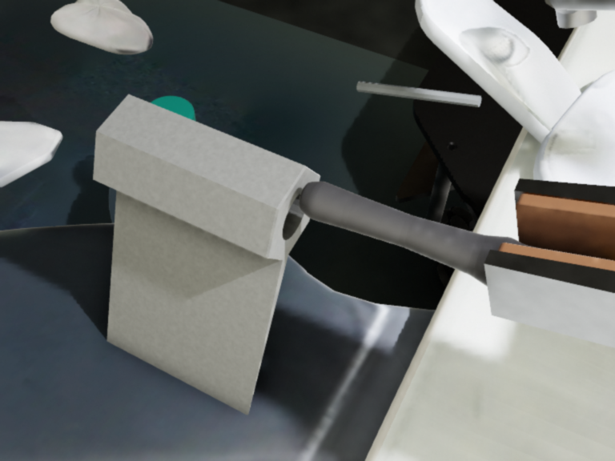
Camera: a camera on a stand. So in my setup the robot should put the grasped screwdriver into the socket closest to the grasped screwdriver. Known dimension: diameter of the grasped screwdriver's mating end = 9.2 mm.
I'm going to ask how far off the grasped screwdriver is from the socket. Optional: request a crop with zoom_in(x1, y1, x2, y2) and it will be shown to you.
zoom_in(240, 70, 460, 290)
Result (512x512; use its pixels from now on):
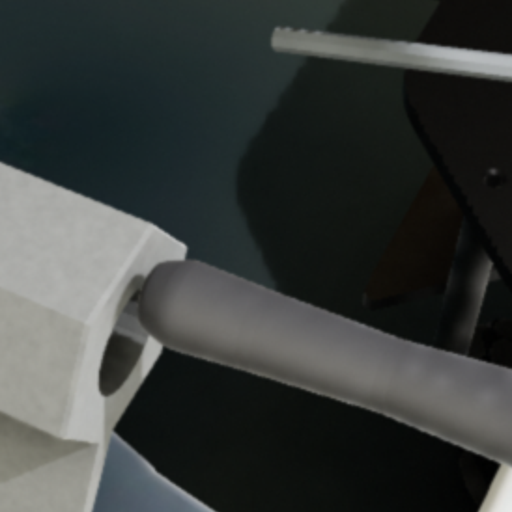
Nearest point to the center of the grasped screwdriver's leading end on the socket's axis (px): (142, 345)
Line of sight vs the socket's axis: 73 degrees
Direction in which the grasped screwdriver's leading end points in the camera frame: [-0.89, -0.32, 0.32]
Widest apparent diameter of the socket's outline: 124 px
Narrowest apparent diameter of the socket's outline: 37 px
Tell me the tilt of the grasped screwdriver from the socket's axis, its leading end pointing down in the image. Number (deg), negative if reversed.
3
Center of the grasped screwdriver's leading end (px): (143, 291)
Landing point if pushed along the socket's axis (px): (129, 285)
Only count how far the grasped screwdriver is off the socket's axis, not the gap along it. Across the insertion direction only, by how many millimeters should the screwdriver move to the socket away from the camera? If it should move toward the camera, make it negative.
+7 mm
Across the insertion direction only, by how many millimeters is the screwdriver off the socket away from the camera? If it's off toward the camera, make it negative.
-7 mm
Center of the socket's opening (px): (128, 339)
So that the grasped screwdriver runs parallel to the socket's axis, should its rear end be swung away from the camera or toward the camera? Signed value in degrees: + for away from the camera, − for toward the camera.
3
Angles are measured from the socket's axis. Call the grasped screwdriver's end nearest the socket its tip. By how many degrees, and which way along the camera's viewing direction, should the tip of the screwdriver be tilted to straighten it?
3° toward the camera
